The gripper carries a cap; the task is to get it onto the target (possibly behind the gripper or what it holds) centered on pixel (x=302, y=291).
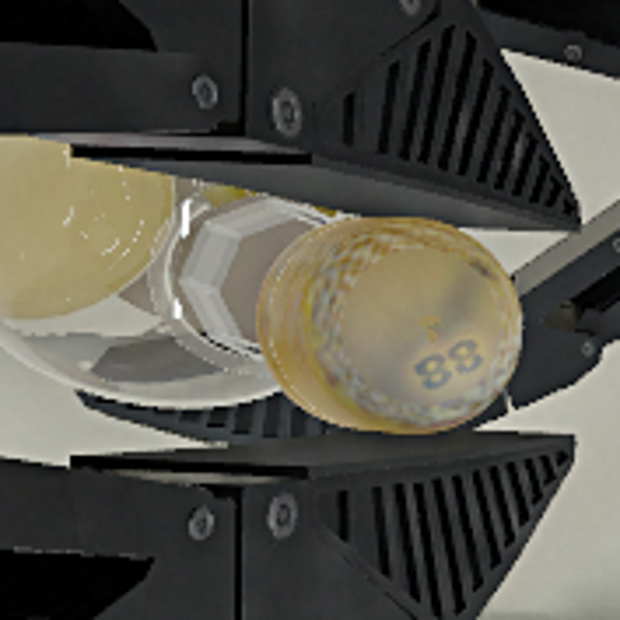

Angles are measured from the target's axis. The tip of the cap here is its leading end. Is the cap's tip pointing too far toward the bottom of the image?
Yes
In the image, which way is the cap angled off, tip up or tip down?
Tip down
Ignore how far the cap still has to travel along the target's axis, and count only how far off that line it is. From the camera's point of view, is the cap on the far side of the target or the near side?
The far side
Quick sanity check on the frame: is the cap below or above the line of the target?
Below
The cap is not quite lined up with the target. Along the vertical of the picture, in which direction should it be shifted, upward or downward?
Upward
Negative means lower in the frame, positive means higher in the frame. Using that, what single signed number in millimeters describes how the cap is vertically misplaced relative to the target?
-1.4 mm
